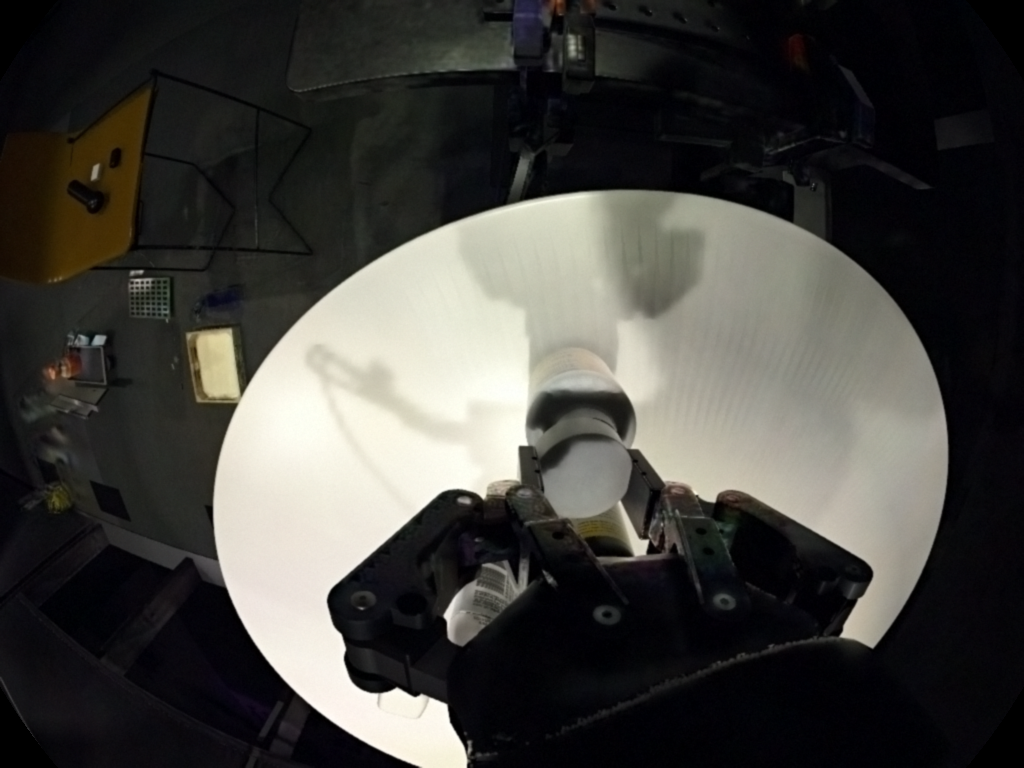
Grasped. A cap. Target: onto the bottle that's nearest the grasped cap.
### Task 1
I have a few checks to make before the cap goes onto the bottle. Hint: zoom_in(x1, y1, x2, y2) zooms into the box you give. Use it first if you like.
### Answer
zoom_in(500, 390, 660, 550)
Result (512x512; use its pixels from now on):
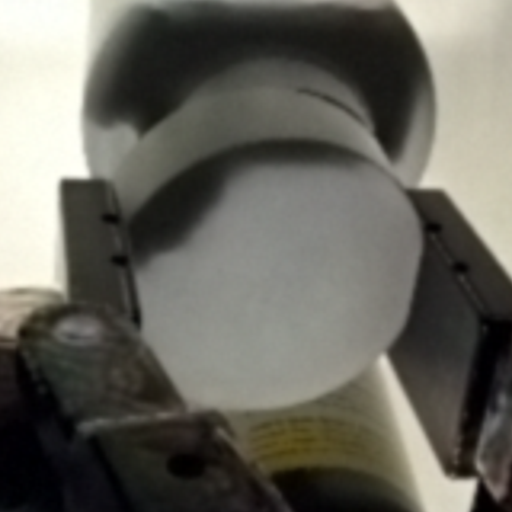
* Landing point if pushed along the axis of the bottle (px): (242, 186)
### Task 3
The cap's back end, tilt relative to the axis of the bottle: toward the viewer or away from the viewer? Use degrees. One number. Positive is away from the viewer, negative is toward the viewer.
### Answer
4
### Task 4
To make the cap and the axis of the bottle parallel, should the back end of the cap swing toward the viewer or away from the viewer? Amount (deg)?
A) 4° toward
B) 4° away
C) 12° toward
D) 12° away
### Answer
A
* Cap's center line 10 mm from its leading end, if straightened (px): (257, 262)
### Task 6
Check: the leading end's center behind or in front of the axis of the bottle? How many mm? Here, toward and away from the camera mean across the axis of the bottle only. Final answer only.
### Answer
In front, 2.1 mm
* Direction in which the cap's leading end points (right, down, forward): [-0.03, -0.33, 0.94]
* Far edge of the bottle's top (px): (298, 286)
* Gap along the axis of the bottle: 11.9 mm
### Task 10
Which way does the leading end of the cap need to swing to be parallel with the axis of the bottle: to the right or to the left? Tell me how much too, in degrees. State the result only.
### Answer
Right, 4°
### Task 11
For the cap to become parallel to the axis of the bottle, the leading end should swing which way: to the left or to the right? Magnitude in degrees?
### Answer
Right, 4°
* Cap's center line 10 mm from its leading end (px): (264, 265)
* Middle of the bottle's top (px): (277, 192)
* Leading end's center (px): (250, 225)
